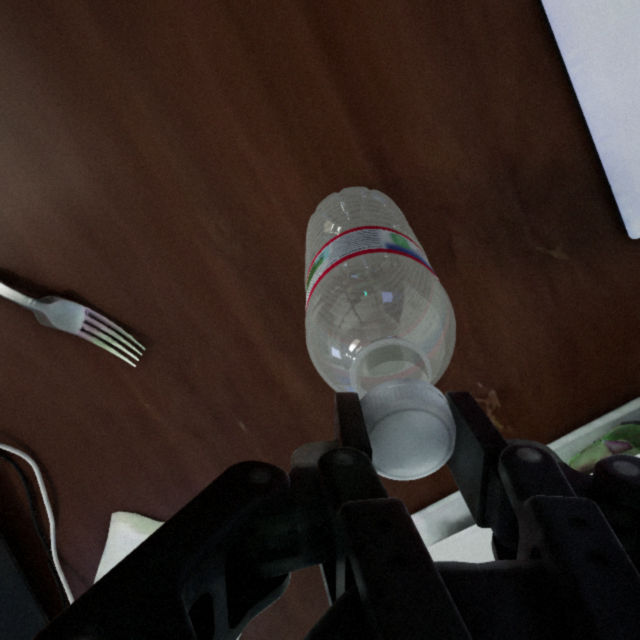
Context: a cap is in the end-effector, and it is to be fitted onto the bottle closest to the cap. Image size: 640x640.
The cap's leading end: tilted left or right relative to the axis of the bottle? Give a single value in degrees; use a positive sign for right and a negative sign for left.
-0.6
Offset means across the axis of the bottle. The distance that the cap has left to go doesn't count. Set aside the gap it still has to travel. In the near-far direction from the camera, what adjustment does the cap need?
Move it farther from the camera.
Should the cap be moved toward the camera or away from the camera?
away from the camera
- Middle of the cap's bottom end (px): [401, 418]
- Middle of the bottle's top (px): [394, 391]
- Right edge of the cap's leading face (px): [449, 407]
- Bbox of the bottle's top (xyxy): [359, 360, 430, 421]
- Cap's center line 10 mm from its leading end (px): [407, 440]
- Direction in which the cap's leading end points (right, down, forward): [-0.03, -0.44, 0.90]
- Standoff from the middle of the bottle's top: 27.3 mm
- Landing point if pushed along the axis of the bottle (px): [389, 372]
